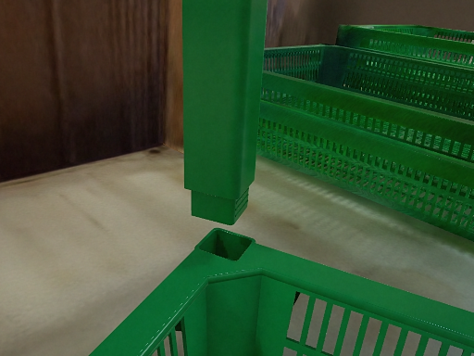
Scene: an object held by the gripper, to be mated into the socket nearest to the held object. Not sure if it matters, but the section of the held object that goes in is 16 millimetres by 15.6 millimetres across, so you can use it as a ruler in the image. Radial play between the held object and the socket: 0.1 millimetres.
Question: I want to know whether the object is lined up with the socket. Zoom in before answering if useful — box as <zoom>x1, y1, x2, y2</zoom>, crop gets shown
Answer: <zoom>60, 60, 330, 330</zoom>
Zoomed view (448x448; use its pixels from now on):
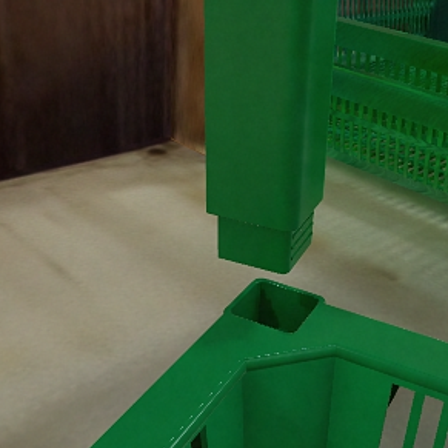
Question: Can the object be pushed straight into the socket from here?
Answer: No. Tilt the object's back end 2° right, pivoting on its bottom. Twist it 3° clockwise, as seen from its back end. Shift the object 3 mm right and 4 mm away from the camera. Then guide it straight in.
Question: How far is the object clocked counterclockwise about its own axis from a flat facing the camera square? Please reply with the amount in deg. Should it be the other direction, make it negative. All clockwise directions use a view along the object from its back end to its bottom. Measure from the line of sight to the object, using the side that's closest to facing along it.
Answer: -23
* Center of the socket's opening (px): (275, 305)
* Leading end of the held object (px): (267, 249)
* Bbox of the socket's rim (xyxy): [227, 279, 321, 334]
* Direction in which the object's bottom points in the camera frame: [-0.05, 0.89, 0.45]
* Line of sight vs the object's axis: 59°
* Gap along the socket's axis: 16 mm
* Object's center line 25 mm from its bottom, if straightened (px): (275, 140)
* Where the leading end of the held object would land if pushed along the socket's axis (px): (262, 313)
